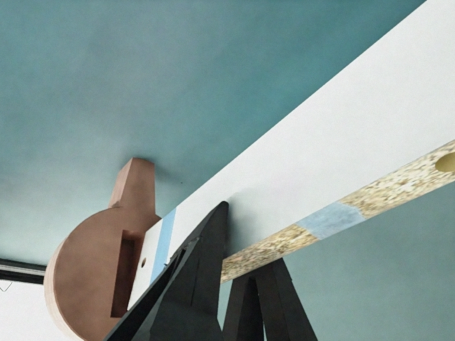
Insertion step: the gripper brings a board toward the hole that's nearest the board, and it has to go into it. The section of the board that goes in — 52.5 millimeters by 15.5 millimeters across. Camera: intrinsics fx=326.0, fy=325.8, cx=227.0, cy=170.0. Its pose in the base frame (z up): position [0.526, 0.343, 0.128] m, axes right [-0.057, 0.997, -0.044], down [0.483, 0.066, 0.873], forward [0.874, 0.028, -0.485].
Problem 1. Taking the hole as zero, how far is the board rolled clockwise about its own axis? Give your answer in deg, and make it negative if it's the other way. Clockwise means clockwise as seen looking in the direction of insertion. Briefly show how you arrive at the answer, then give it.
Across its leading end, its midline runs from (137, 268) to (158, 274)
Matched to the hole, that would run from (137, 270) to (158, 272)
So it's rolled about 10° clockwise
=> 10
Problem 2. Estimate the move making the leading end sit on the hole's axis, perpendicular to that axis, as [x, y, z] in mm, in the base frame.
[-5.4, -8.6, 1.4]
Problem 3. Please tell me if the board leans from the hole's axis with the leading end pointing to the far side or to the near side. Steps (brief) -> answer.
Leading end at (148, 271)
50 mm back along its center line: (187, 246)
If it were straight, that would be at (184, 257)
The difference has a component of 7.0 px to the far side
At about 1.57 px/mm, that's 7.0 / 1.57 = 4.5 mm
Its back end leans asin(4.5 / 50) = 5° that way, so its leading end points to the near side
=> Near side
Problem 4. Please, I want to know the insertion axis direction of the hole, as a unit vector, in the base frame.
[0.85, -0.53, 0.00]
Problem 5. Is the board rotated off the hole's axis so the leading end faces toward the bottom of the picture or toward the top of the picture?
Down
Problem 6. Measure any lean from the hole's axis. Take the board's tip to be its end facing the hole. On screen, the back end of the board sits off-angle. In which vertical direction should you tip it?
Down
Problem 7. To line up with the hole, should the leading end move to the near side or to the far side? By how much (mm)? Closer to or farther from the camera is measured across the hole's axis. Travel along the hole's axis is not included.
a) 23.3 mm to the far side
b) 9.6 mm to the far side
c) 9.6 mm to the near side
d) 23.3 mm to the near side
c
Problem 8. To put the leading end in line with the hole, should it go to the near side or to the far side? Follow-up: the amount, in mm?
9.6 mm to the near side
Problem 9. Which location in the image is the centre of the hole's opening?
(130, 272)
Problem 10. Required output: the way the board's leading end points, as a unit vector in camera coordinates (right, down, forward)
[-0.60, 0.48, 0.64]
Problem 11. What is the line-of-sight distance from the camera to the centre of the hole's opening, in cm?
23.4 cm
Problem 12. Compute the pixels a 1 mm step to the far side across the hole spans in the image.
1.5
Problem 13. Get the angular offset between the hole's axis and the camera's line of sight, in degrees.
21
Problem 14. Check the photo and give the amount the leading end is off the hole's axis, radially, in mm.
10.3
